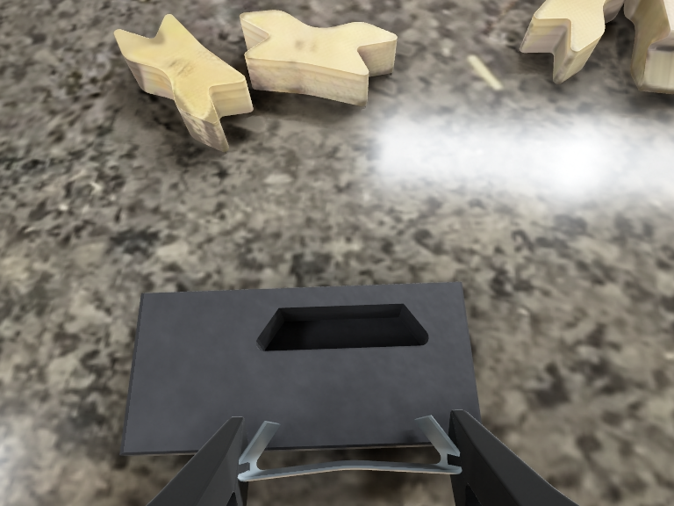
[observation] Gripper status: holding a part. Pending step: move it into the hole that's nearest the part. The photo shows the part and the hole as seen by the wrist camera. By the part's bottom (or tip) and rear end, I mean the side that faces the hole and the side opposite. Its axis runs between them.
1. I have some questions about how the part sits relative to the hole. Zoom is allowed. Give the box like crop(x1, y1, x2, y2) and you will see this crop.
crop(170, 156, 520, 506)
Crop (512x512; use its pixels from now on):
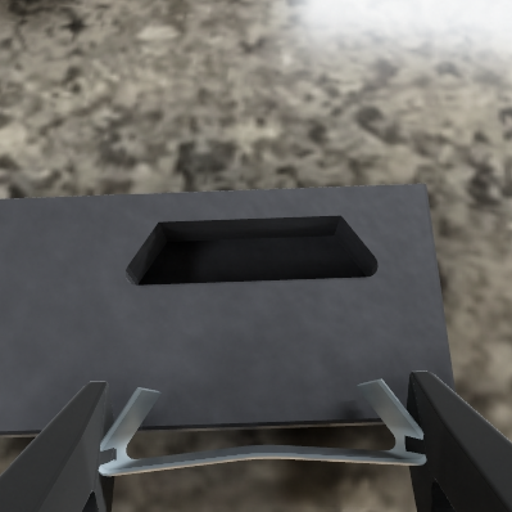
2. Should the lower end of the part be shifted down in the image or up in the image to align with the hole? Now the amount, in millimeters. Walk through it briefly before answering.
Bottom at (260, 423), hole at (250, 249)
Gap along the axis ≈ 2.7 mm
Pushed straight in, it lands at (259, 423)
Its miss has a component of 173.7 px down in the image
Scale that way ≈ 5.68 px/mm
Offset = 173.7 / 5.68 = 30.6 mm
Answer: Up, 30.6 mm
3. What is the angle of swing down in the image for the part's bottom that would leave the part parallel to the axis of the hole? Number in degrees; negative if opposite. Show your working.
Bottom at (260, 423)
20 mm back along its center line: (261, 425)
If it were straight, that would be at (260, 418)
The difference has a component of 7.3 px down in the image
At about 7.53 px/mm, that's 7.3 / 7.53 = 1.0 mm
Its rear end leans asin(1.0 / 20) = 3° that way, so its bottom points up in the image
Answer: 3
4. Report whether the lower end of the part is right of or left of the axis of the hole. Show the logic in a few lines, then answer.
Bottom at (260, 423), hole at (250, 249)
Gap along the axis ≈ 2.7 mm
Pushed straight in, it lands at (259, 423)
Its miss has a component of 7.9 px right
Scale that way ≈ 5.53 px/mm
Offset = 7.9 / 5.53 = 1.4 mm
Answer: Right
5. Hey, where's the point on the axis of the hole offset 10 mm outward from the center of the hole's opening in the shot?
(250, 234)
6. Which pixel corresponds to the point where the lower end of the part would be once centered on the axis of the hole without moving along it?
(250, 245)
